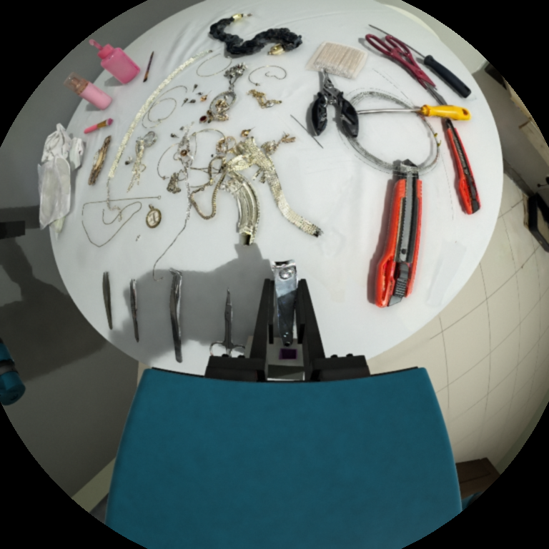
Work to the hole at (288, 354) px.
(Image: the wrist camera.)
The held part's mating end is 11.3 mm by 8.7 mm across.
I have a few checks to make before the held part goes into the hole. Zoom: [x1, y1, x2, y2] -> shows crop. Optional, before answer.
[250, 290, 350, 390]
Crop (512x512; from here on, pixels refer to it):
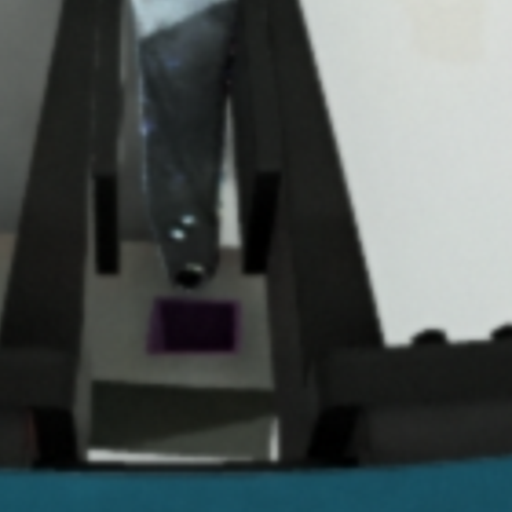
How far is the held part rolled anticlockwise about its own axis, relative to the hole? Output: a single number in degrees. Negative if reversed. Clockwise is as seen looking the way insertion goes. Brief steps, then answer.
Across its leading end, its midline runs from (170, 279) to (206, 278)
Matched to the hole, that would run from (170, 278) to (206, 280)
So it's rolled about 6° anticlockwise
=> 6
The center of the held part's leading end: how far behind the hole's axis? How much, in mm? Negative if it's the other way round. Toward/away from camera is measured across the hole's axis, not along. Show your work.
Leading end at (188, 279), hole at (195, 327)
Gap along the axis ≈ 1.0 mm
Pushed straight in, it lands at (188, 283)
Its miss has a component of 44.3 px away from the viewer
Scale that way ≈ 4.63 px/mm
Offset = 44.3 / 4.63 = 9.6 mm
=> 9.6
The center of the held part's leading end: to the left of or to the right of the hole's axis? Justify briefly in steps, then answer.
Leading end at (188, 279), hole at (195, 327)
Gap along the axis ≈ 1.0 mm
Pushed straight in, it lands at (188, 283)
Its miss has a component of 5.7 px to the left
Scale that way ≈ 6.0 px/mm
Offset = 5.7 / 6.0 = 1.0 mm
=> Left
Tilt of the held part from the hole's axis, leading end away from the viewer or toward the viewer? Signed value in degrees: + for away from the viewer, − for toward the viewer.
-7
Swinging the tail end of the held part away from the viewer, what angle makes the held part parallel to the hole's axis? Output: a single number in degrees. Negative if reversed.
-7
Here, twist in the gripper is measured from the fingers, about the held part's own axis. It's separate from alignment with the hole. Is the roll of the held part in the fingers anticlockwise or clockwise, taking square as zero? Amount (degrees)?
0°
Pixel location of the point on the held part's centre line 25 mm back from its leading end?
(186, 163)
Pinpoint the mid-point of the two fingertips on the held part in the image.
(178, 5)
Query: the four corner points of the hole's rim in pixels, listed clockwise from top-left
(158, 300), (237, 304), (233, 354), (151, 350)
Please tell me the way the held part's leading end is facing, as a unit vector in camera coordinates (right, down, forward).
[0.04, 0.91, 0.40]
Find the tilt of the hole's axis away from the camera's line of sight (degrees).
37
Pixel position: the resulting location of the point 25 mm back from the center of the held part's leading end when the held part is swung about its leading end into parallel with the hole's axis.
(186, 177)
